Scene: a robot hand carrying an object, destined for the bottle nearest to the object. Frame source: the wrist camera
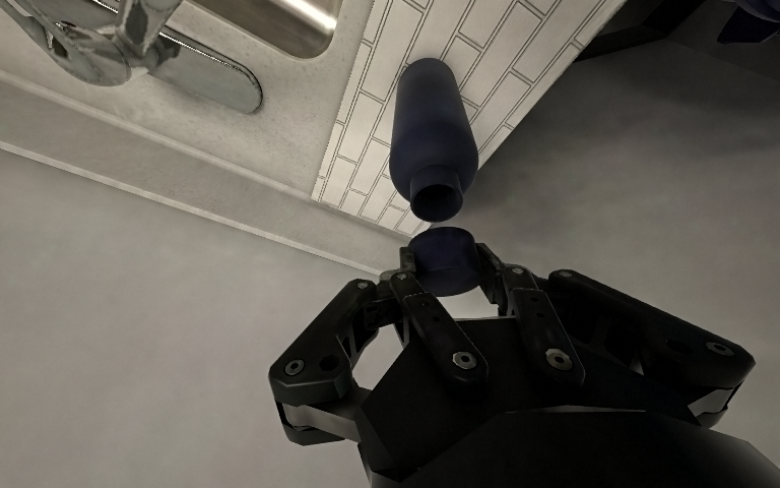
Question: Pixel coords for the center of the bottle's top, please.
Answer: [436, 203]
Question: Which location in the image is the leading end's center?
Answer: [440, 245]
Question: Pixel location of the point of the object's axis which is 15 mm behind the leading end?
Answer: [443, 265]
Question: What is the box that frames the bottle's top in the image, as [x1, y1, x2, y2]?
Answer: [410, 181, 462, 222]
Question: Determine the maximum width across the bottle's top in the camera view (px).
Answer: 53
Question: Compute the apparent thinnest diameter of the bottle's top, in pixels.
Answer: 40
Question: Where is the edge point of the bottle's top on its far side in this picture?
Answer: [437, 222]
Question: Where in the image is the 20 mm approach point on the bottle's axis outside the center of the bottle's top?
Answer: [437, 223]
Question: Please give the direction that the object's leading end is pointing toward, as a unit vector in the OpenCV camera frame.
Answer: [-0.04, -0.84, 0.54]
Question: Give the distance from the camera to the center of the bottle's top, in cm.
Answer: 19.1 cm
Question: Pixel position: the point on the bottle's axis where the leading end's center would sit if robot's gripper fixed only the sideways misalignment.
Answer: [439, 236]
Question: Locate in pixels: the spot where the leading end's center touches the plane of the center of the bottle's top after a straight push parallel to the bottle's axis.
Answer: [437, 212]
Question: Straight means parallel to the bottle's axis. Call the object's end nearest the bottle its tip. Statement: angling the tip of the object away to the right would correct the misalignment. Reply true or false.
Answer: true
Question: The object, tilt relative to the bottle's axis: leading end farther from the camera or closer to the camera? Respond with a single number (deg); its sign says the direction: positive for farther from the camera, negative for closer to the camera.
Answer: -10
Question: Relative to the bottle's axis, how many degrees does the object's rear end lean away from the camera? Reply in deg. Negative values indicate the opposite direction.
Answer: 10
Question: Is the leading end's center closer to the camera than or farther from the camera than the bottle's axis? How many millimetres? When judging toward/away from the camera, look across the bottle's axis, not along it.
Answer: 8.2 mm farther
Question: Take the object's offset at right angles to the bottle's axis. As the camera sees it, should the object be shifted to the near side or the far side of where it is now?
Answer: the near side
